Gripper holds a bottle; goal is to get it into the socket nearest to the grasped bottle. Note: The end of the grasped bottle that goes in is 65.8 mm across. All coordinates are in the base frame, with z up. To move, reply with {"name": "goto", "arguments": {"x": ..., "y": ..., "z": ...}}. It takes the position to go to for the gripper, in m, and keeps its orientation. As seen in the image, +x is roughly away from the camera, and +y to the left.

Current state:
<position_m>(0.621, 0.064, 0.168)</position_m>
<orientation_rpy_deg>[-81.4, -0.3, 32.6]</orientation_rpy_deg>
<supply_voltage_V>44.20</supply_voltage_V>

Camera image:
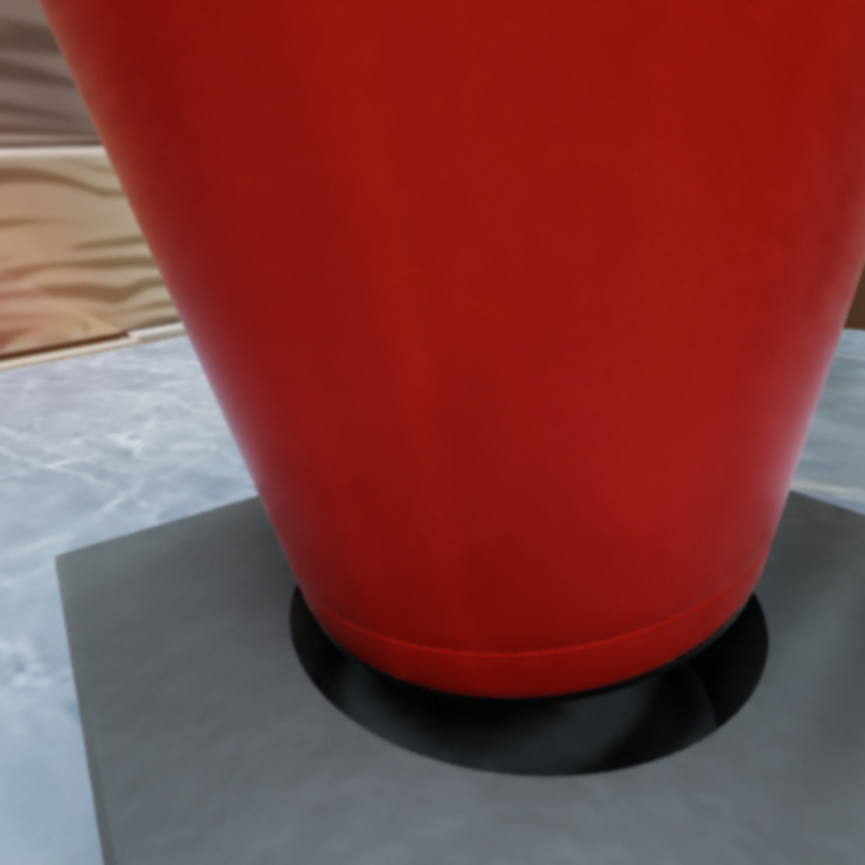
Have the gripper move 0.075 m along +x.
{"name": "goto", "arguments": {"x": 0.696, "y": 0.064, "z": 0.168}}

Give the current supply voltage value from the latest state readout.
44.20 V

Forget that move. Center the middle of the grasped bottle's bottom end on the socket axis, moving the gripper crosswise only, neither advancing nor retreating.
{"name": "goto", "arguments": {"x": 0.615, "y": 0.065, "z": 0.168}}
